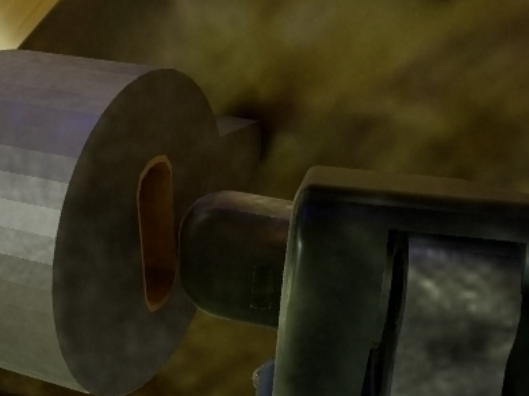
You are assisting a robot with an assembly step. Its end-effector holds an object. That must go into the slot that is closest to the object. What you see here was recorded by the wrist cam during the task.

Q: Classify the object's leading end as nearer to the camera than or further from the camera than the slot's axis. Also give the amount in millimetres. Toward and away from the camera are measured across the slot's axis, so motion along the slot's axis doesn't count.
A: 7 mm further

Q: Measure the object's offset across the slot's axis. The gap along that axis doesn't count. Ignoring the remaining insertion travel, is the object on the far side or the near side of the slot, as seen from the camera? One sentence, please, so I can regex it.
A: It is on the far side.

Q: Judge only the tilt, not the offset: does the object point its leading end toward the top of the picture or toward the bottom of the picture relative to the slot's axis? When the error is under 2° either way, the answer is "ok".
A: ok

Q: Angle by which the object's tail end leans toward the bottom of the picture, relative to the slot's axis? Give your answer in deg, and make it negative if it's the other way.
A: -1

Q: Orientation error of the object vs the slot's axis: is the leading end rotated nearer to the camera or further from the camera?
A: nearer

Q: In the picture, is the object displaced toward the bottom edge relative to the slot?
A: Yes

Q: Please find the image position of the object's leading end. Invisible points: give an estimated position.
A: (180, 248)

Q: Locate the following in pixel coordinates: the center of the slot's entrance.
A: (158, 236)

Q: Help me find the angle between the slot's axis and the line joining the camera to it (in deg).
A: 63

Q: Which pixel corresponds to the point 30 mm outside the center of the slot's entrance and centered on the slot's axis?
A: (268, 259)

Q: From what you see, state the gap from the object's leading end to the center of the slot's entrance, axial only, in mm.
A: 3

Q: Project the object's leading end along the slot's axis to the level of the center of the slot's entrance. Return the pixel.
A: (169, 245)

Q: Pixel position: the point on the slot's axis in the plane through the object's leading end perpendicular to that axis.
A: (169, 238)
